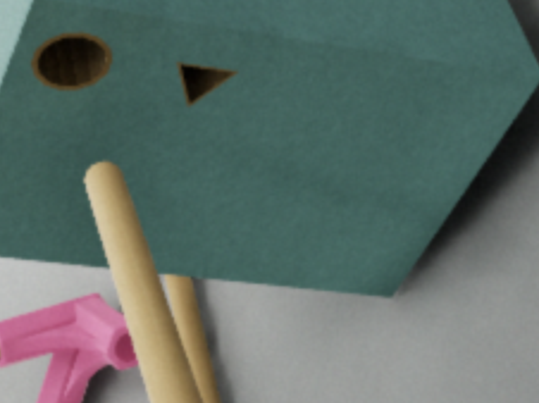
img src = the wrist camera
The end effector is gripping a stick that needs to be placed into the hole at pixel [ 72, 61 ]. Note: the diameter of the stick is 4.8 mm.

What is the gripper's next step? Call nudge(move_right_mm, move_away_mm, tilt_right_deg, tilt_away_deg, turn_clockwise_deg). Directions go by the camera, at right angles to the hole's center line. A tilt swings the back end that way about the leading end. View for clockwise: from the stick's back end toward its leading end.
nudge(-1.5, -8.0, -4, 20, 0)
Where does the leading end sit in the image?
[103, 177]
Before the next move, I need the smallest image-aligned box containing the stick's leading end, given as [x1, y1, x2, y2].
[84, 160, 122, 194]
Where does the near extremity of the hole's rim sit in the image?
[67, 37]
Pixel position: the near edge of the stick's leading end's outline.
[100, 160]
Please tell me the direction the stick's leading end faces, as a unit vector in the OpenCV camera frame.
[-0.16, -0.35, 0.92]
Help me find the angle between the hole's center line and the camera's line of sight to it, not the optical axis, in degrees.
45°
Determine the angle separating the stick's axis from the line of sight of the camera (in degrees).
29°
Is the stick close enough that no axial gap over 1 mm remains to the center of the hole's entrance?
no
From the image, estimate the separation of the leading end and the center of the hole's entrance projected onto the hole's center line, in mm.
12.7 mm
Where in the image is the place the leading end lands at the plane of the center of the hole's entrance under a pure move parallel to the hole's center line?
[90, 103]
